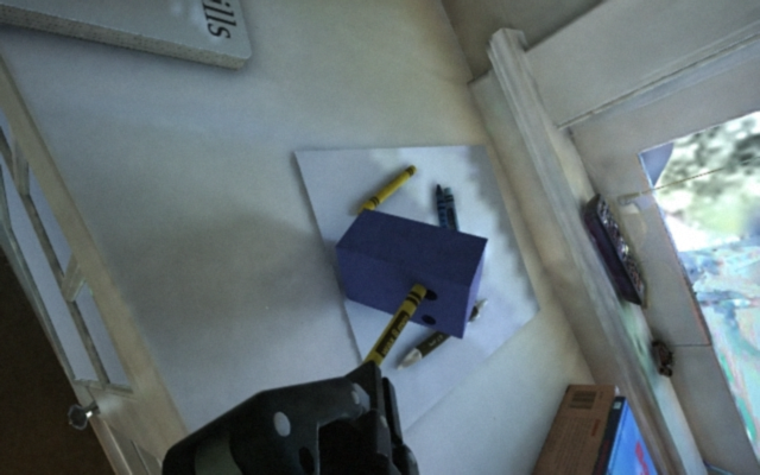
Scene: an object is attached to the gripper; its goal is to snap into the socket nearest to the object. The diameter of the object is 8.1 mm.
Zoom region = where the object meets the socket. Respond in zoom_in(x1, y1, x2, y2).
zoom_in(370, 210, 490, 330)
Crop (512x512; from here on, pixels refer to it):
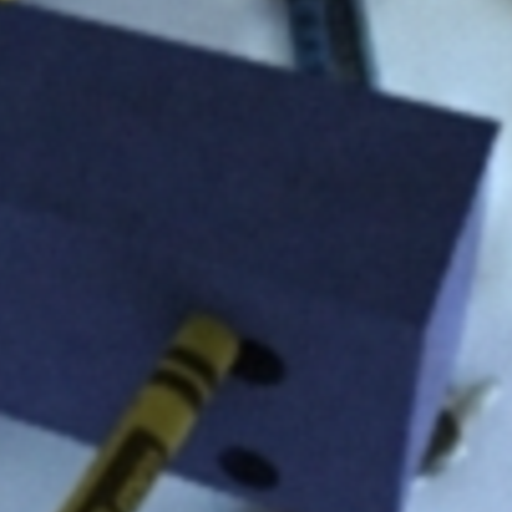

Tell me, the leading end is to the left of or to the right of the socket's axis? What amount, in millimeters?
left, 6.3 mm

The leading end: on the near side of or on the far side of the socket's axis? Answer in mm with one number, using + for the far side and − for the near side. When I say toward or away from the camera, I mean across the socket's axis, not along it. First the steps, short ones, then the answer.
Leading end at (213, 334), socket at (251, 361)
Gap along the axis ≈ 0.7 mm
Pushed straight in, it lands at (215, 330)
Its miss has a component of 12.4 px to the near side
Scale that way ≈ 4.2 px/mm
Offset = 12.4 / 4.2 = 3.0 mm
Answer: -3.0

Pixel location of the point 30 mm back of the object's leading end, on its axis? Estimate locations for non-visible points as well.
(102, 505)

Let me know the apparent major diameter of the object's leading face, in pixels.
59 px

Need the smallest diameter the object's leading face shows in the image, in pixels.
29 px

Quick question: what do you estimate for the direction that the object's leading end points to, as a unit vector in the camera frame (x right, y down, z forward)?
[0.53, -0.65, 0.54]

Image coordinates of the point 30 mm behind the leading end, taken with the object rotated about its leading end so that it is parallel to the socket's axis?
(129, 509)

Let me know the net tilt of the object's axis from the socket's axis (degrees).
8°
